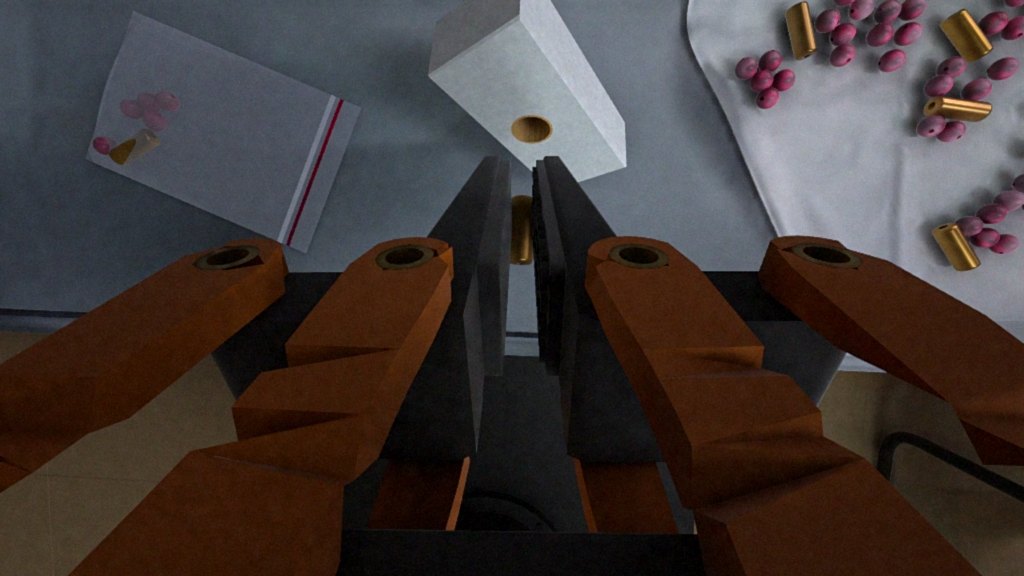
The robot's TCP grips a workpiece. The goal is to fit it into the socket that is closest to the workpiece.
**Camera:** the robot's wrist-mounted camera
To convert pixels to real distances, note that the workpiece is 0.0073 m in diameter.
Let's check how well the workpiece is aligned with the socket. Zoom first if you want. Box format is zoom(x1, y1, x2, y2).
zoom(430, 90, 670, 330)
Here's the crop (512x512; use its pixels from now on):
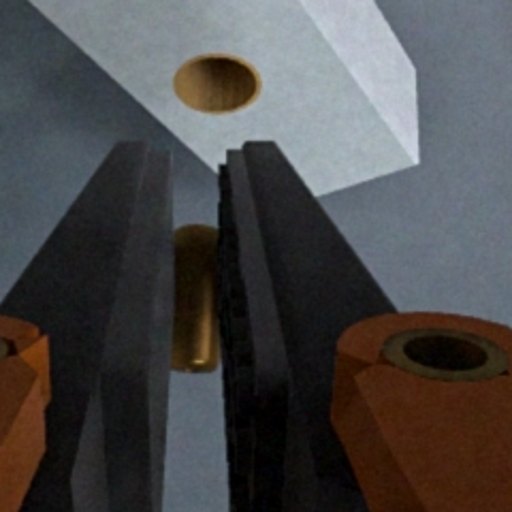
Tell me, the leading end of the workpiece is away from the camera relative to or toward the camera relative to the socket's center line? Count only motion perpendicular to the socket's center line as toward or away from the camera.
away
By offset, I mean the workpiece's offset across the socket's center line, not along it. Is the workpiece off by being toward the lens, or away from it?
Away from the lens, 2.9 mm.
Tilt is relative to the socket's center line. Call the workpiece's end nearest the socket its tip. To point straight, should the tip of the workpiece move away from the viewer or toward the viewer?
away
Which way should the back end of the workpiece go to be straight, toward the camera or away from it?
Toward the camera, by 14°.
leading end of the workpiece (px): (198, 229)
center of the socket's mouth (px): (217, 85)
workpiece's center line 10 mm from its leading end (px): (195, 302)
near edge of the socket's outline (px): (218, 56)
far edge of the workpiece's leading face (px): (198, 237)
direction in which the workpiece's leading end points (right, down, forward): [0.04, -1.00, 0.06]
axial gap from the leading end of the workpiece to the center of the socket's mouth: 21.5 mm
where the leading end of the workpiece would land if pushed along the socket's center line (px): (205, 98)
